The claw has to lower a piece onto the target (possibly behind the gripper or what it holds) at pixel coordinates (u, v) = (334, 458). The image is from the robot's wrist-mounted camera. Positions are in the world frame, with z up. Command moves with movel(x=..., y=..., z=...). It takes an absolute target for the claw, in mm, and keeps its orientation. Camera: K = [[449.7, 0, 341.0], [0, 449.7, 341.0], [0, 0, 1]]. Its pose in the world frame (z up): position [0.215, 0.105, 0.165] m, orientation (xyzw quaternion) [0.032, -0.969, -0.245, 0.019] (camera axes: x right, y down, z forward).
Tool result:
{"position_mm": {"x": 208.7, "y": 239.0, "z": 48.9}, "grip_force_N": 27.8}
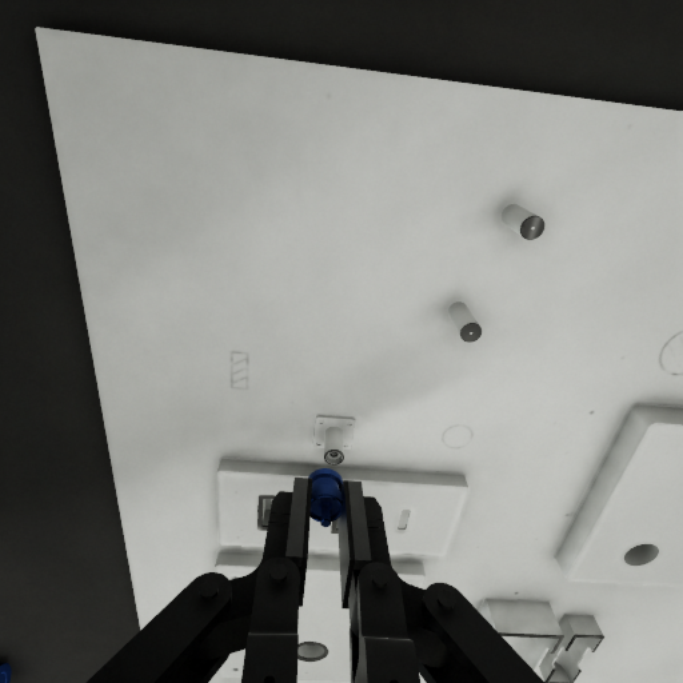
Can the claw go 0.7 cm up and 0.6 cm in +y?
movel(x=208.7, y=245.0, z=55.9)
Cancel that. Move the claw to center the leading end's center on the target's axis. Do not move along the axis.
movel(x=205.1, y=235.6, z=48.9)
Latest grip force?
27.8 N
